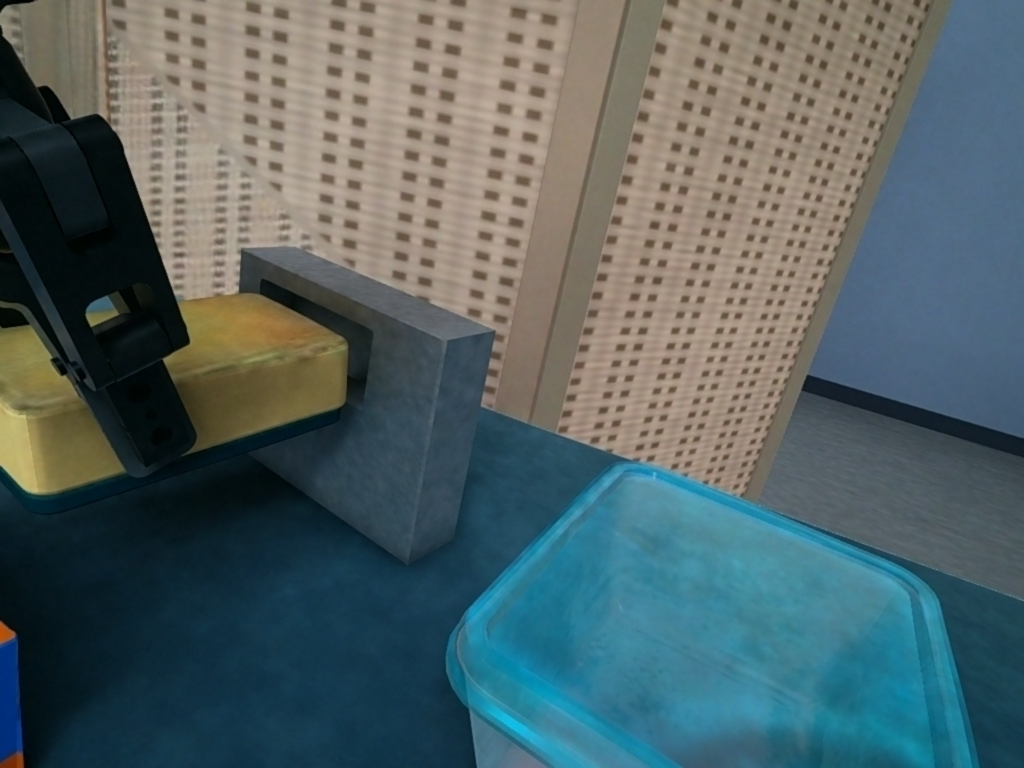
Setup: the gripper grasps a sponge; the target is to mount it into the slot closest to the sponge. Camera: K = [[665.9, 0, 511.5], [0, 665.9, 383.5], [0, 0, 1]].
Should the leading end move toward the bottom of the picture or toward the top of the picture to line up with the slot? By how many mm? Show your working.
Leading end at x=302, y=351, slot at x=309, y=341
Gap along the axis ≈ 4.5 mm
Pushed straight in, it lands at x=311, y=349
Its miss has a component of 8.5 px toward the bottom of the picture
Scale that way ≈ 2.4 px/mm
Offset = 8.5 / 2.4 = 3.5 mm
Final answer: Up, 3.5 mm
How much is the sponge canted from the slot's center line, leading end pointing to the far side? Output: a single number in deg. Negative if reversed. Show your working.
Leading end at x=302, y=351
50 mm back along its center line: x=182, y=377
If it were straight, that would be at x=186, y=371
The difference has a component of 5.2 px to the far side
At about 1.44 px/mm, that's 5.2 / 1.44 = 3.6 mm
Its rear end leans asin(3.6 / 50) = 4° that way, so its leading end points to the near side
Final answer: -4
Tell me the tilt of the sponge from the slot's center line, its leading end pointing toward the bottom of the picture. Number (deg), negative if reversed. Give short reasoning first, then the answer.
Leading end at x=302, y=351
50 mm back along its center line: x=182, y=377
If it were straight, that would be at x=186, y=371
The difference has a component of 4.8 px toward the bottom of the picture
At about 2.82 px/mm, that's 4.8 / 2.82 = 1.7 mm
Its rear end leans asin(1.7 / 50) = 2° that way, so its leading end points toward the top of the picture
Final answer: -2
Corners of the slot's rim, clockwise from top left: x=260, y=277, x=373, y=330, x=362, y=411, x=255, y=350
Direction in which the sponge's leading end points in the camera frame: [0.63, -0.22, 0.75]
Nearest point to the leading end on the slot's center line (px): x=300, y=342
